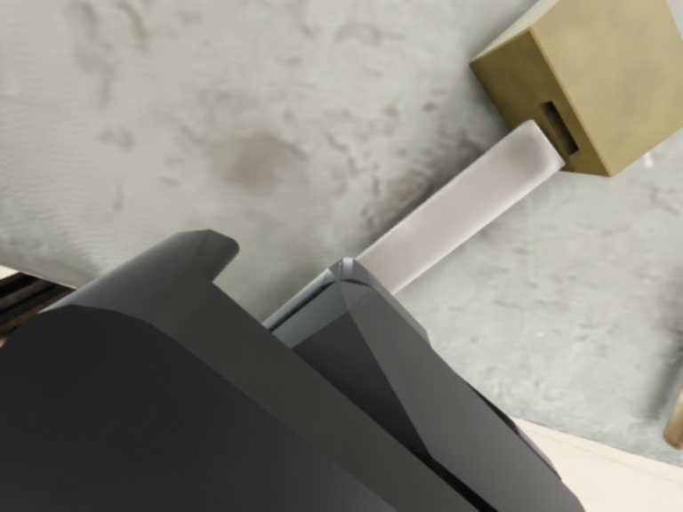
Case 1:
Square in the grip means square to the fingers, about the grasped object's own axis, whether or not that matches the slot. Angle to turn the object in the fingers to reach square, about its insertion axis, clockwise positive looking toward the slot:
+8°

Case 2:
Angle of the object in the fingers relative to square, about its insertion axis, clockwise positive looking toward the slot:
-8°

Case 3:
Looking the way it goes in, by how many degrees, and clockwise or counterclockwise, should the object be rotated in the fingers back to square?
It should be rotated 8° clockwise back to square.

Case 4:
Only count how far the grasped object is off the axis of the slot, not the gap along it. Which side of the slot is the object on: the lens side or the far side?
the far side

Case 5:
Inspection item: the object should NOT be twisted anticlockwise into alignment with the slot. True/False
True

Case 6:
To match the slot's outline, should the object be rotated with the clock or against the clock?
with

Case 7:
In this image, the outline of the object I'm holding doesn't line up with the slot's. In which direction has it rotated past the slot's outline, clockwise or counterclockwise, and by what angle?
Counterclockwise, 8°.

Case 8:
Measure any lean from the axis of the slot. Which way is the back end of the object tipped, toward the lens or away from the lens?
Away from the lens

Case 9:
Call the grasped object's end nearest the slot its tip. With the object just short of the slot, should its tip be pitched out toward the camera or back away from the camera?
Back away from the camera

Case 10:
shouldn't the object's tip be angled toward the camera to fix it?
no
